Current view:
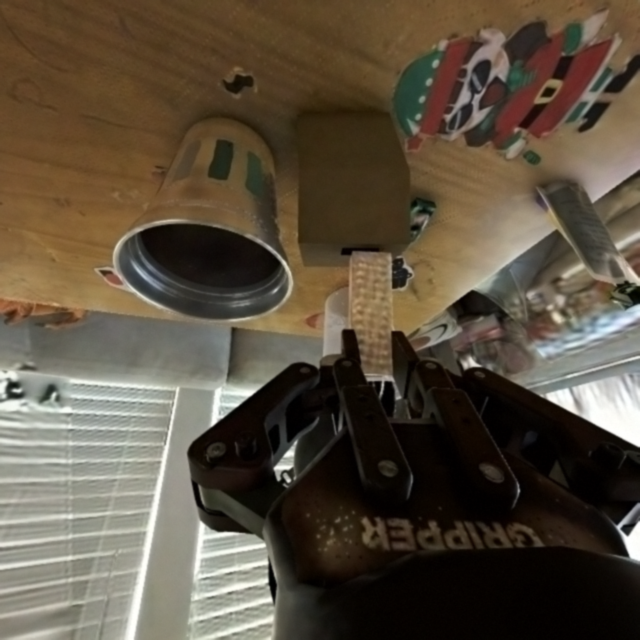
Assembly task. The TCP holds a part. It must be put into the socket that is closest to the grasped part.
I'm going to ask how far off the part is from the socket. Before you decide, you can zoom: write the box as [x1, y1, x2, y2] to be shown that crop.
[270, 190, 470, 390]
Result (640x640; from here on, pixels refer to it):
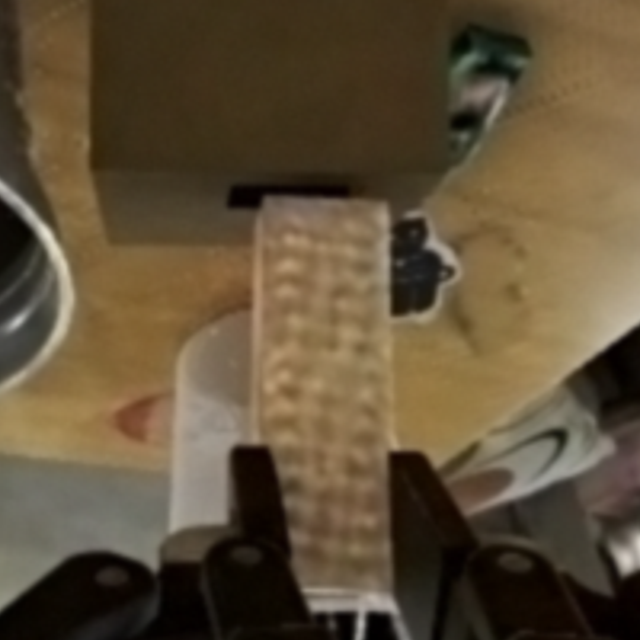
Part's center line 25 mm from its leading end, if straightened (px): (318, 336)
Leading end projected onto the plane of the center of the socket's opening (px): (318, 193)
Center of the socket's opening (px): (293, 198)
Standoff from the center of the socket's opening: 0.42 cm
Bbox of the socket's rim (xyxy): [225, 184, 368, 210]
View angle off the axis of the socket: 74°
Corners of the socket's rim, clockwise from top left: (231, 184), (368, 186), (349, 210), (225, 208)
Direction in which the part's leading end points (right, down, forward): [0.04, -0.97, 0.22]
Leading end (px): (318, 213)
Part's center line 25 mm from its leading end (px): (319, 331)
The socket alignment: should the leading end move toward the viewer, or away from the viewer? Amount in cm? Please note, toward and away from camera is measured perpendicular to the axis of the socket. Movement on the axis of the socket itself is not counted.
Hard to tell from this view: somewhere between 0.40 cm toward and 0.60 cm away. A closer look or another angle would help.
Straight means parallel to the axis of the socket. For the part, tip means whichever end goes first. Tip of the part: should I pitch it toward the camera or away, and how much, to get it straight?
Toward, 10°
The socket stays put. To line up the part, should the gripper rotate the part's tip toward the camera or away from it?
Rotate the tip 10° toward the camera.
